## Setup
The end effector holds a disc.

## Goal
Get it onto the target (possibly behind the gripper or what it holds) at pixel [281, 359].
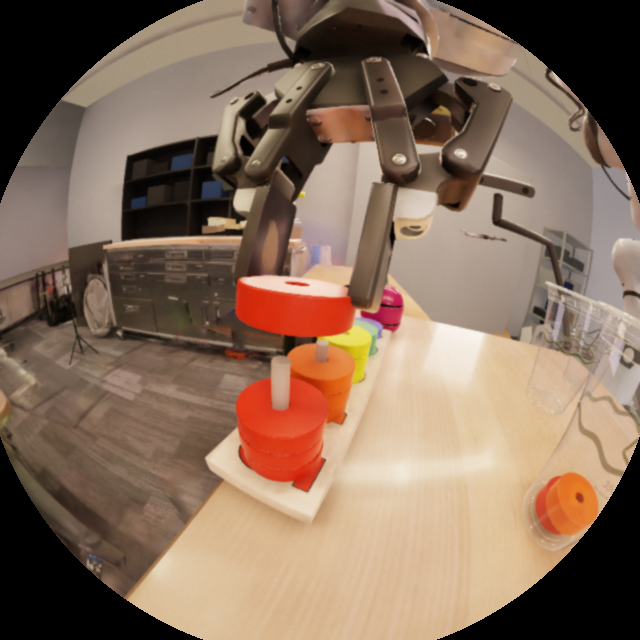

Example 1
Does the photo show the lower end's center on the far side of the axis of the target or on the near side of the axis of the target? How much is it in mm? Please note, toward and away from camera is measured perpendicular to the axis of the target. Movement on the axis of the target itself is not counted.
1.5 mm to the near side
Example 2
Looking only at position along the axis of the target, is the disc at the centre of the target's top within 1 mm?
no
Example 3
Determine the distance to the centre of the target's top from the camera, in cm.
8.3 cm
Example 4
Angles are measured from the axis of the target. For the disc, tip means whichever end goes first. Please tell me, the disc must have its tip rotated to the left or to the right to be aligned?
To the right.
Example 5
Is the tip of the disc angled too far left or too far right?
Too far left
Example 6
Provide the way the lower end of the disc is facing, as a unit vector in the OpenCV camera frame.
[-0.14, 0.95, 0.27]
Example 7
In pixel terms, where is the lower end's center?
(294, 316)
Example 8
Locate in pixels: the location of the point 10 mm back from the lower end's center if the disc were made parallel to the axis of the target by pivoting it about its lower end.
(296, 285)
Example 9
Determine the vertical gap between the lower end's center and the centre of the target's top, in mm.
17.1
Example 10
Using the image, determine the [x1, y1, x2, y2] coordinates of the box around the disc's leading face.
[235, 302, 352, 337]
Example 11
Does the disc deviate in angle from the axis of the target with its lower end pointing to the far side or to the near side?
near side
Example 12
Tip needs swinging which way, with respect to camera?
Away from the camera.
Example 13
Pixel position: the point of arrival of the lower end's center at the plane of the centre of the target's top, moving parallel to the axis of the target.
(291, 362)
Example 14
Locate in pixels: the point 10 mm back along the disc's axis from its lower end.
(298, 284)
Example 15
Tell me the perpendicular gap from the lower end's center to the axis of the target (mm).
4.1
